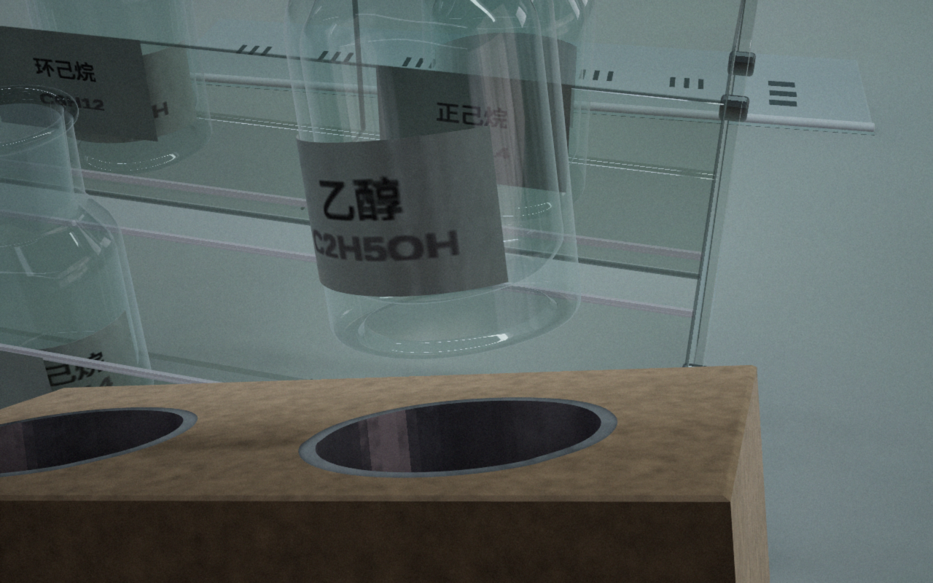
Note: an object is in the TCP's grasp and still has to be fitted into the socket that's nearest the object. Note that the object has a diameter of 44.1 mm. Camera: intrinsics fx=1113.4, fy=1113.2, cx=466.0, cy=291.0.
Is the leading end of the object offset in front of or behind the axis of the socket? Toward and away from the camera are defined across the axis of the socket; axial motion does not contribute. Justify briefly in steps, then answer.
Leading end at (457, 319), socket at (459, 431)
Gap along the axis ≈ 15.3 mm
Pushed straight in, it lands at (465, 406)
Its miss has a component of 24.4 px away from the viewer
Scale that way ≈ 1.32 px/mm
Offset = 24.4 / 1.32 = 18.5 mm
Final answer: behind
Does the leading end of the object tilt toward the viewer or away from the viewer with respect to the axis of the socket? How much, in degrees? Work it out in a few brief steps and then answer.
If it were straight, the object would be seen about 82° from end-on
It's seen about 74° from end-on
Its tail end leans 82 - 74 = 8° toward the viewer, so its leading end points away from the viewer
Final answer: 8° away
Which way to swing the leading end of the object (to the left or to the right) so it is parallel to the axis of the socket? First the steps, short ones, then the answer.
Leading end at (457, 319)
50 mm back along its center line: (419, 25)
If it were straight, that would be at (431, 26)
The difference has a component of 11.5 px to the left
At about 6.07 px/mm, that's 11.5 / 6.07 = 1.9 mm
Its tail end leans asin(1.9 / 50) = 2° that way, so its leading end points to the right
Final answer: left
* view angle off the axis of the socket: 77°
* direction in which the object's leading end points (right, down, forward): [0.12, 0.96, 0.26]
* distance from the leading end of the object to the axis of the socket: 18.5 mm
